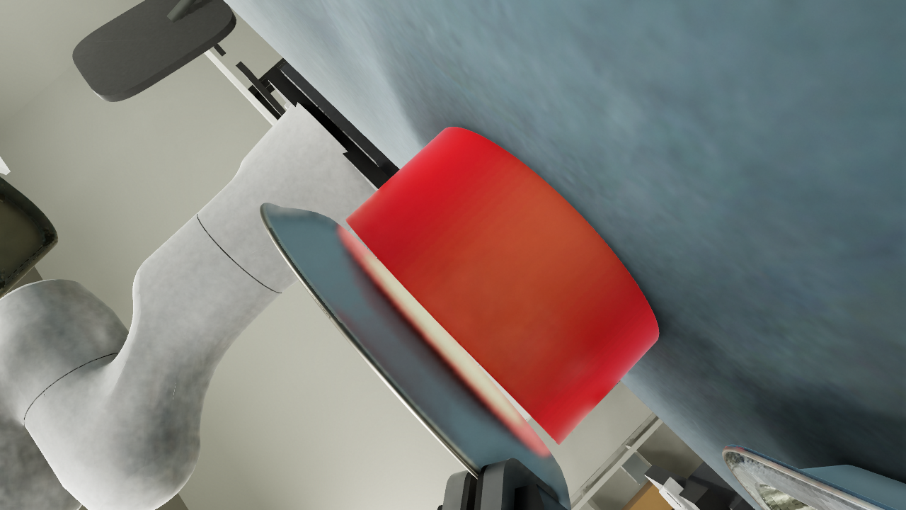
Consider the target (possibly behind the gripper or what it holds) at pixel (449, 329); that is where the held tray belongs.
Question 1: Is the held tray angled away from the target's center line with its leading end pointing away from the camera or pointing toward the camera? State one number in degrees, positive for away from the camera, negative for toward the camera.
-1
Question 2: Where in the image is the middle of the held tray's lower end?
(445, 337)
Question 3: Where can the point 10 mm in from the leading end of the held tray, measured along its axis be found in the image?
(422, 358)
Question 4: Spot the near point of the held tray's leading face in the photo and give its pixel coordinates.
(436, 346)
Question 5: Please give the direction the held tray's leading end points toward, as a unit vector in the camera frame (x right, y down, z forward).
[0.73, -0.68, 0.06]
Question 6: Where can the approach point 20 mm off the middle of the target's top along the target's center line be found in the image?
(406, 370)
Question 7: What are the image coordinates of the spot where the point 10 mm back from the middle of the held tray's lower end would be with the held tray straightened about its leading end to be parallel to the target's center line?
(423, 358)
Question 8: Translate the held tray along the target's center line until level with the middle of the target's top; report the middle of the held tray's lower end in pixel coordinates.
(450, 331)
